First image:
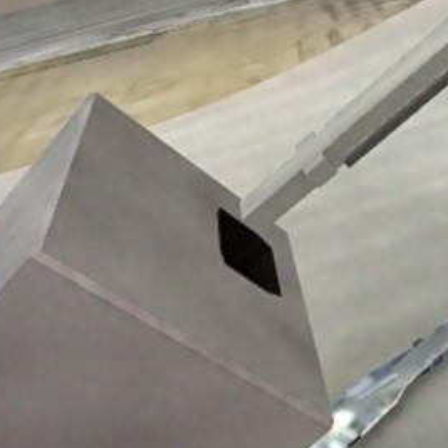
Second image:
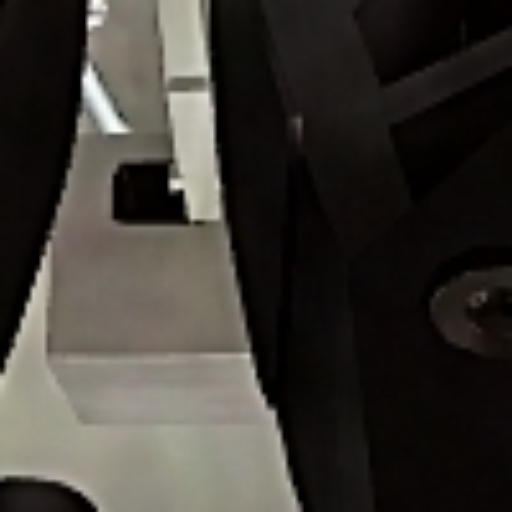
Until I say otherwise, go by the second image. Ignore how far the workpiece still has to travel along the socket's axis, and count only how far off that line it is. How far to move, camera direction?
6.0 mm away from the camera.
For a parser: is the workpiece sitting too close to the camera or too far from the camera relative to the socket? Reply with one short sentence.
It is too close to the camera.
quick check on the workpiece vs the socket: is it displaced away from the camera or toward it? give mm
toward the camera, 6.0 mm
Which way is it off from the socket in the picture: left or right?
Right
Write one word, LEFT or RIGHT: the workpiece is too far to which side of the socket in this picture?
RIGHT
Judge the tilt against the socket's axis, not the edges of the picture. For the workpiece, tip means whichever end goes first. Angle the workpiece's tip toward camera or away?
away
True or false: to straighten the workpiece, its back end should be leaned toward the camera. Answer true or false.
true
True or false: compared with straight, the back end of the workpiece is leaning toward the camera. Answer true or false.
false
